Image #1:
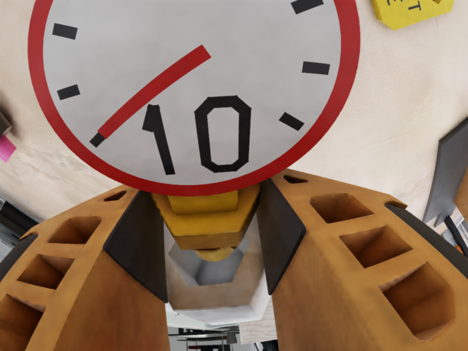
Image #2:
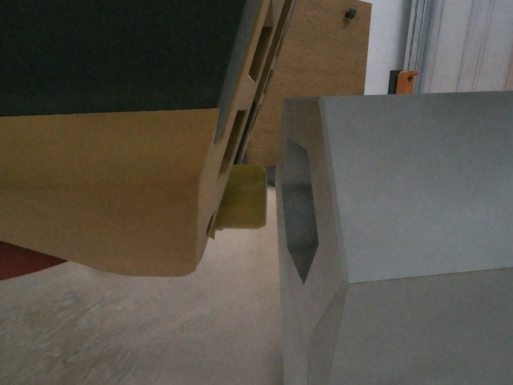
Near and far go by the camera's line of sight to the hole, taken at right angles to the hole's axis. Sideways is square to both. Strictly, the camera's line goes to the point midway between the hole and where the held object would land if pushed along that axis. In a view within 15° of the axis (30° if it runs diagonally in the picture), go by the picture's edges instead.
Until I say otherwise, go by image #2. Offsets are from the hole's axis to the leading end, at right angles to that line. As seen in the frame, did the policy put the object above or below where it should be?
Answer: Above
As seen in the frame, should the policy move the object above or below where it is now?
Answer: Below
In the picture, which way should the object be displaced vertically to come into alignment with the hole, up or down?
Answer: Down
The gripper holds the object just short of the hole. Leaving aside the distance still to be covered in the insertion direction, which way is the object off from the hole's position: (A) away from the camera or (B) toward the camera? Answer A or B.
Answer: A
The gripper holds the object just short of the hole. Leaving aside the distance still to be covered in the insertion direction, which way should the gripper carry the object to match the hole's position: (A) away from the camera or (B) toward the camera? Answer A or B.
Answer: B
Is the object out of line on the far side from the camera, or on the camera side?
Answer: On the far side from the camera, 3.6 mm.
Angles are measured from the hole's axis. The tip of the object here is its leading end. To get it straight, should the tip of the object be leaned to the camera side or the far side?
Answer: Lean it 9.0° to the far side.
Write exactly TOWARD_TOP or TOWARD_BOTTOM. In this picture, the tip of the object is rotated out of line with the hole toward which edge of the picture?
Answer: TOWARD_BOTTOM
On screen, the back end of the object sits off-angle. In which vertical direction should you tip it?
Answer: Down
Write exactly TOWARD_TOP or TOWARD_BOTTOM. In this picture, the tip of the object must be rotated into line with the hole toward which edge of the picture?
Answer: TOWARD_TOP
